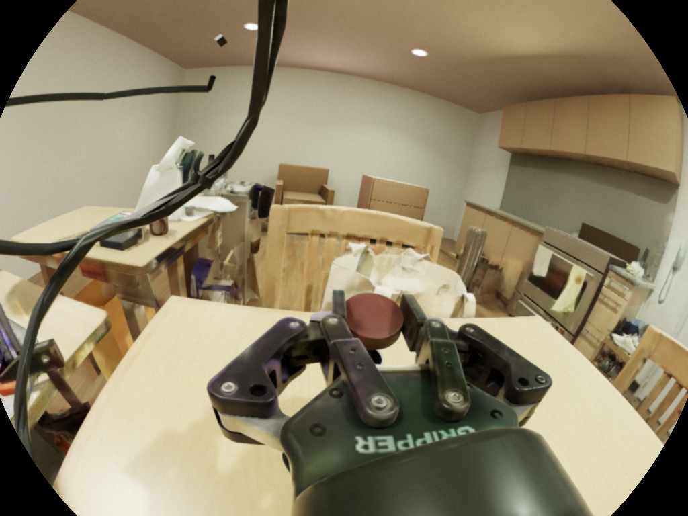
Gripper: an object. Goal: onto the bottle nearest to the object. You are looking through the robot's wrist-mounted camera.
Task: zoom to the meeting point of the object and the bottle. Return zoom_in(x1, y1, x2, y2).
zoom_in(260, 280, 420, 440)
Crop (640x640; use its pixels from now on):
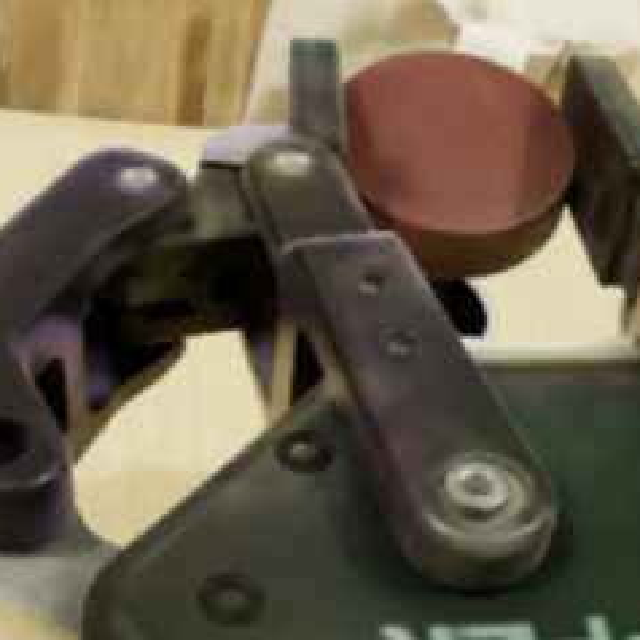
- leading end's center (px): (441, 177)
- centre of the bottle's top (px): (408, 305)
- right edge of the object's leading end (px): (563, 207)
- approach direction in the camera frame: [-0.16, 0.92, 0.36]
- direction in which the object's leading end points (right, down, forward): [-0.10, 0.82, 0.56]
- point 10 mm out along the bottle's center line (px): (419, 267)
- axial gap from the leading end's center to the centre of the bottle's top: 36.2 mm
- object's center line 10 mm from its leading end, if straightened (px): (454, 128)
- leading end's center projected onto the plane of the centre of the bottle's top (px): (399, 331)
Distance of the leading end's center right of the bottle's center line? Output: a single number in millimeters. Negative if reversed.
-0.3
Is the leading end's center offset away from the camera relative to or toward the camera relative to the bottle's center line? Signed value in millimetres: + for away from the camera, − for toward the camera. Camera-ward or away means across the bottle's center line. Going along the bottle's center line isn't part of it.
-7.8
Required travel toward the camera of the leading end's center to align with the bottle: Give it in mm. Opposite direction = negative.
-7.8
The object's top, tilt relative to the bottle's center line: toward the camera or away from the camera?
toward
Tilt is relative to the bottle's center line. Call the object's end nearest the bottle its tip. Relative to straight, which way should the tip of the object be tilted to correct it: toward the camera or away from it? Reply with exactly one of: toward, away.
toward
